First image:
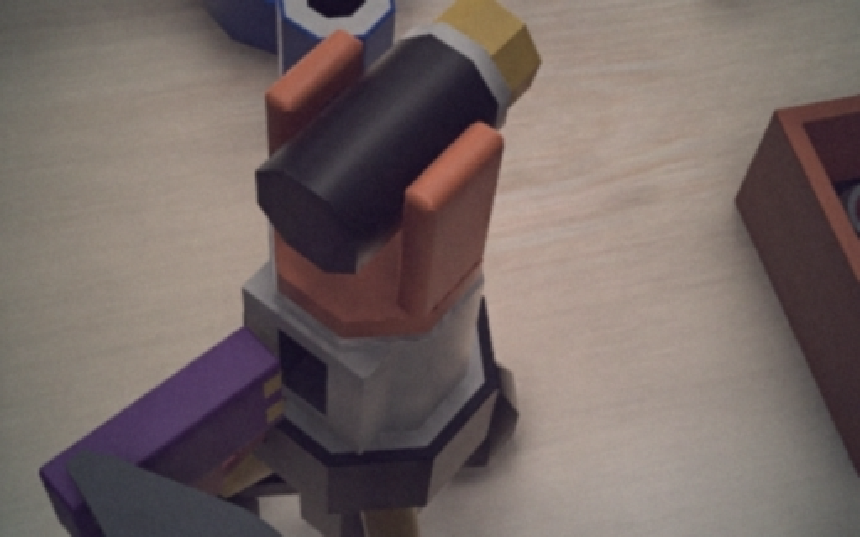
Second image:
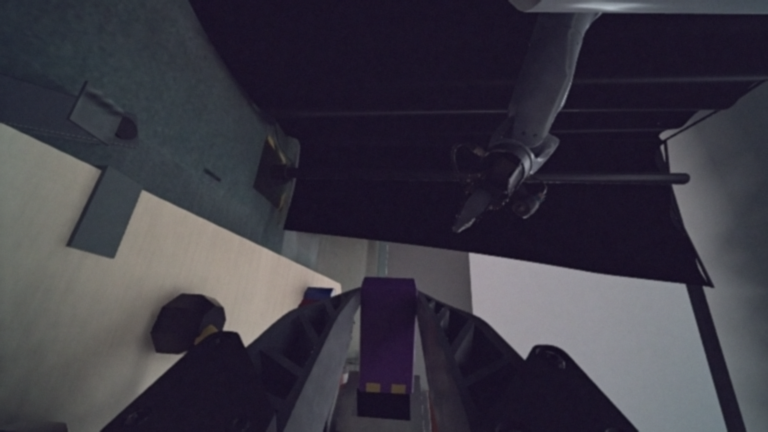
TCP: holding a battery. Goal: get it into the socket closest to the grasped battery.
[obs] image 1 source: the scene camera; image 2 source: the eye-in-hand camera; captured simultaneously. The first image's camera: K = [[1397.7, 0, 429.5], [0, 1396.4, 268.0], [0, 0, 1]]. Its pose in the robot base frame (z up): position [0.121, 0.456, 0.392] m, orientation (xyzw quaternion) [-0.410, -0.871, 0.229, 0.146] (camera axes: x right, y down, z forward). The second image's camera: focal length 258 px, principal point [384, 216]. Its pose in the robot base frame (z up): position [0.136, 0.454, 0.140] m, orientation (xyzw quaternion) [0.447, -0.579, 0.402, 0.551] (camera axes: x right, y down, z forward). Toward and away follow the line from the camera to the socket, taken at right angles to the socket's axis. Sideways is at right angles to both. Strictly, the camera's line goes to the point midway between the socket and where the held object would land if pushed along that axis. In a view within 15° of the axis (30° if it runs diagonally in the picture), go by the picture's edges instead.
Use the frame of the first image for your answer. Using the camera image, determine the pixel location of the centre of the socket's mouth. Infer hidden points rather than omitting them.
[302, 374]

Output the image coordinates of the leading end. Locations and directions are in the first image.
[266, 370]

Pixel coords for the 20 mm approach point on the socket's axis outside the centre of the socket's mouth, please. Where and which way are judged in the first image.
[236, 442]

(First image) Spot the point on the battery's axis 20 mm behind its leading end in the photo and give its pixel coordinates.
[187, 428]

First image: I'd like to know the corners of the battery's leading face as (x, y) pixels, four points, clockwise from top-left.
[244, 321], [282, 361], [287, 417], [251, 379]

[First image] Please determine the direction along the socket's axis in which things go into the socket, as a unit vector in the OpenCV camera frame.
[0.62, -0.65, 0.44]

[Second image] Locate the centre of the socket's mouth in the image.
[381, 403]

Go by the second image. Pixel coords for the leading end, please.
[386, 384]

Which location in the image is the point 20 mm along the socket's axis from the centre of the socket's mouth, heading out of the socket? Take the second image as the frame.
[382, 367]

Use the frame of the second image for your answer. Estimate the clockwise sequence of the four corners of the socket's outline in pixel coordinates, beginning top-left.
[356, 387], [410, 391], [410, 421], [350, 416]

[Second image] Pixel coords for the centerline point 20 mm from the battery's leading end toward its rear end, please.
[387, 343]

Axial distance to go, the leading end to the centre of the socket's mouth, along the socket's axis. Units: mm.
4.7 mm

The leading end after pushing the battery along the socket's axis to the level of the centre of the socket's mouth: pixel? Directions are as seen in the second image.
[385, 391]

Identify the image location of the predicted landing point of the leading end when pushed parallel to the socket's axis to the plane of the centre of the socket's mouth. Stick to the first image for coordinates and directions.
[281, 355]

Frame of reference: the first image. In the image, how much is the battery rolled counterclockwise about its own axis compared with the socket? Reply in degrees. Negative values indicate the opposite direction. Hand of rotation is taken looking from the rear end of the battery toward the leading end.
2

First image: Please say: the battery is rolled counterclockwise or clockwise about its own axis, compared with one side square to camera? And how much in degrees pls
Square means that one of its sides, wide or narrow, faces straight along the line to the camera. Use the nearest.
25 degrees counterclockwise

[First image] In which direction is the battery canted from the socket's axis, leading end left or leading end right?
Right

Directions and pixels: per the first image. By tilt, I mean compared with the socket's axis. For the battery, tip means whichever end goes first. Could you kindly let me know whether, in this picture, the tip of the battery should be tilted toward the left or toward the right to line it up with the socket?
The tip should be tilted toward the left.

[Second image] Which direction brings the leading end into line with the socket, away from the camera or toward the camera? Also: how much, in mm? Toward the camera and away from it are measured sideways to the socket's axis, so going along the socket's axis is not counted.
5.5 mm toward
